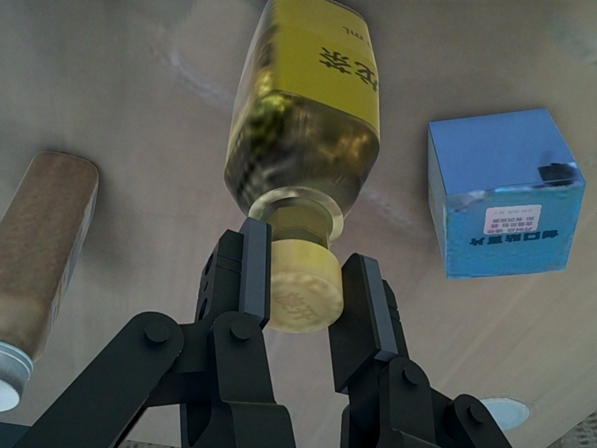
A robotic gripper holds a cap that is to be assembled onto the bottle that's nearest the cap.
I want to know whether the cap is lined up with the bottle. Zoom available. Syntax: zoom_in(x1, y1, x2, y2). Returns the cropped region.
zoom_in(190, 140, 420, 370)
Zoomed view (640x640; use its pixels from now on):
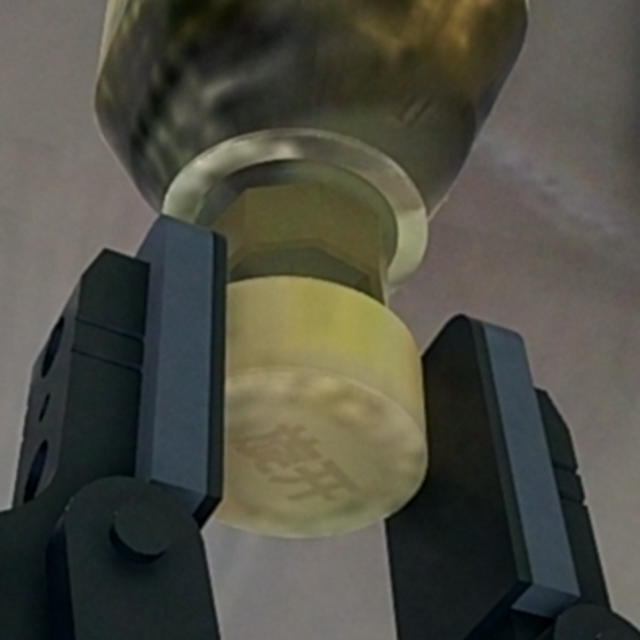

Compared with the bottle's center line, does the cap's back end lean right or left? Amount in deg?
0°

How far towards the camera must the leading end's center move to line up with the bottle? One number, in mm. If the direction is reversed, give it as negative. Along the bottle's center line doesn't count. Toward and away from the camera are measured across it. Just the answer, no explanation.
-14.9

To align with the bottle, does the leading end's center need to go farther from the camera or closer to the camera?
farther

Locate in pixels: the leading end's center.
[287, 360]

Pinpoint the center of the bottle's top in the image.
[294, 304]

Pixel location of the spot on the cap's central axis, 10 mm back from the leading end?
[284, 432]

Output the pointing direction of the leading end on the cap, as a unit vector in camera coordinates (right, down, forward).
[0.03, -0.71, 0.70]

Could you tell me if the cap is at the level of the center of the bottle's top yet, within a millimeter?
no

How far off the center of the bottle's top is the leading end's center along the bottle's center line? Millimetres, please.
22.8 mm

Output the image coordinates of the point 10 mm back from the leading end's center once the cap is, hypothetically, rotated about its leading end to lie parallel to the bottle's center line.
[283, 430]

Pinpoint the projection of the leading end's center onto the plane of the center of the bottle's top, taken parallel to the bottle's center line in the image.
[294, 220]

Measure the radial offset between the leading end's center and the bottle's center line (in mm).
14.9 mm

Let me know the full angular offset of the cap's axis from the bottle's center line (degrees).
2°
